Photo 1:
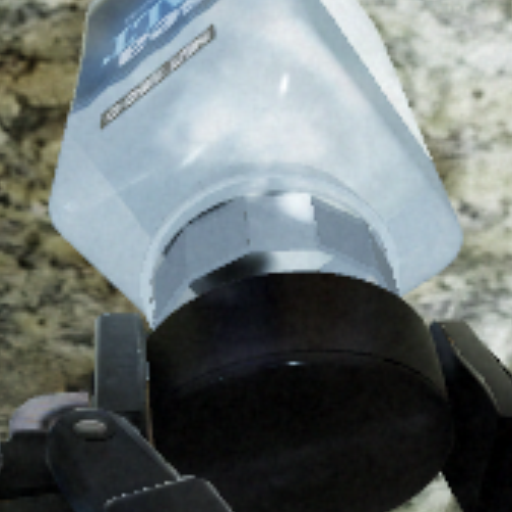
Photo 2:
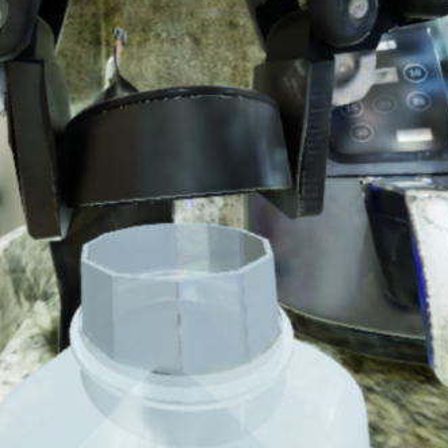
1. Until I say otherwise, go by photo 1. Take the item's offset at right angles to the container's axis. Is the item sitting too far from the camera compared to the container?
No

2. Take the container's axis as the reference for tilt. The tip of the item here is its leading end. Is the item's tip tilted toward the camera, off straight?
Yes.

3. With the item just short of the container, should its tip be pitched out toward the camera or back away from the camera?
Back away from the camera
